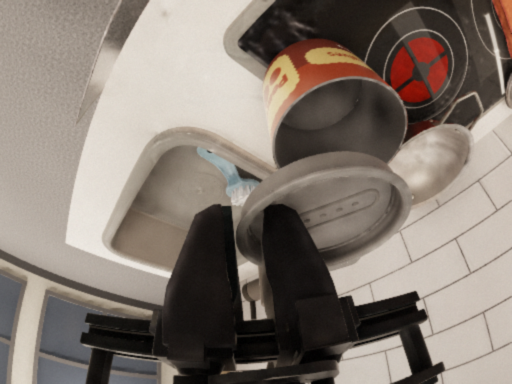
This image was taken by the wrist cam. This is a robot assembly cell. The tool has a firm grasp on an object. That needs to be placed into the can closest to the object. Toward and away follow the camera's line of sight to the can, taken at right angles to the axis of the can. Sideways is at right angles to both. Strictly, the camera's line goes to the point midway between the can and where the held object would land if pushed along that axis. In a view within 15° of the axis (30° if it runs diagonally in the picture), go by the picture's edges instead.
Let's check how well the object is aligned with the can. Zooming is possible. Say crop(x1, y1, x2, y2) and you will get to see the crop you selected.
crop(150, 0, 460, 310)
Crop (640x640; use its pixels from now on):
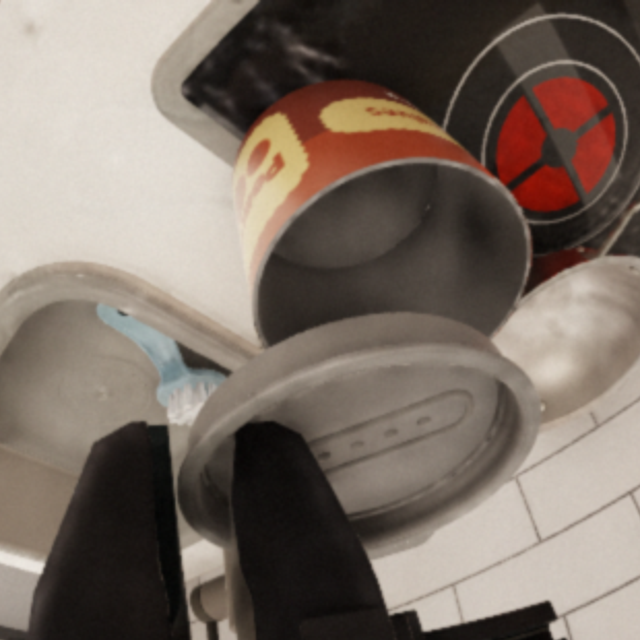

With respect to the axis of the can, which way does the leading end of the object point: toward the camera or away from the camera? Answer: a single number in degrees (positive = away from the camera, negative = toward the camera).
1
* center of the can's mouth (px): (401, 295)
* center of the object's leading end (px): (355, 438)
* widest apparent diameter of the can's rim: 282 px
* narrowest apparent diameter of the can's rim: 210 px
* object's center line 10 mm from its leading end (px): (368, 484)
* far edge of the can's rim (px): (424, 378)
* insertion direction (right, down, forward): [-0.07, -0.77, 0.64]
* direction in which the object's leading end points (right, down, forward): [-0.08, -0.75, 0.65]
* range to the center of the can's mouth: 11.3 cm
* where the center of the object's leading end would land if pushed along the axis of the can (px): (323, 329)
